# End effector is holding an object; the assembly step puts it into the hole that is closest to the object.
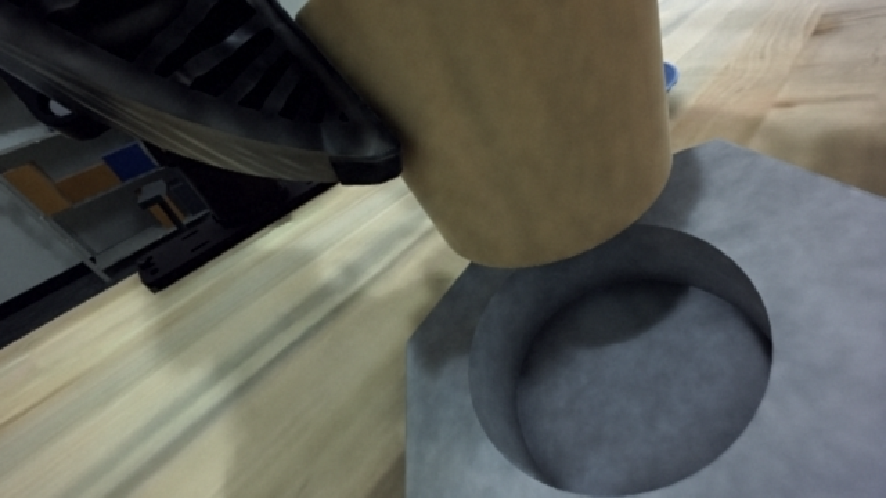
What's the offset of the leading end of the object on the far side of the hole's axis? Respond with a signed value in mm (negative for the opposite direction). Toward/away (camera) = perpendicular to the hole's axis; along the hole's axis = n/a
30.7
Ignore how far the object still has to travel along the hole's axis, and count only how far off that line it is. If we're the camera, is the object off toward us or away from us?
away from us
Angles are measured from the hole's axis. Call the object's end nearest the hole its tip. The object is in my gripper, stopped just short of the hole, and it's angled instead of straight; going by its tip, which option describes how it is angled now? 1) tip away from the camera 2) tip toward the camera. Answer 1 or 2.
1
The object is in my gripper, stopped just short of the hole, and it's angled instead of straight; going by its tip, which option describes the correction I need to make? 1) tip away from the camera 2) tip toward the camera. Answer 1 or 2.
2
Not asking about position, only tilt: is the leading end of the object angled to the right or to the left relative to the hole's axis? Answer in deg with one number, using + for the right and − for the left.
-10
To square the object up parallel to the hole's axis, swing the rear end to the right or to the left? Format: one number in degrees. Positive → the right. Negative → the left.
-10
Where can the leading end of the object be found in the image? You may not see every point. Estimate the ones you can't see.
(540, 183)
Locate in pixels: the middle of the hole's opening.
(581, 329)
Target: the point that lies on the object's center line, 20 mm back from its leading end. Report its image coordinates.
(513, 115)
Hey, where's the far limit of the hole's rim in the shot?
(534, 255)
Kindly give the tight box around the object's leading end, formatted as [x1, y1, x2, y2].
[442, 116, 672, 269]
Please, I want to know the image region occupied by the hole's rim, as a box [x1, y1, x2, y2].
[468, 224, 772, 495]
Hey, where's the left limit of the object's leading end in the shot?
(443, 236)
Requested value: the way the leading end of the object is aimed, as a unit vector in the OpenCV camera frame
[0.47, 0.66, 0.59]
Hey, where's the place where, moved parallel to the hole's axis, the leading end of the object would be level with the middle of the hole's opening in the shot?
(572, 229)
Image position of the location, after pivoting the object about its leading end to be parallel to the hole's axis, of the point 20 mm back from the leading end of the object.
(497, 122)
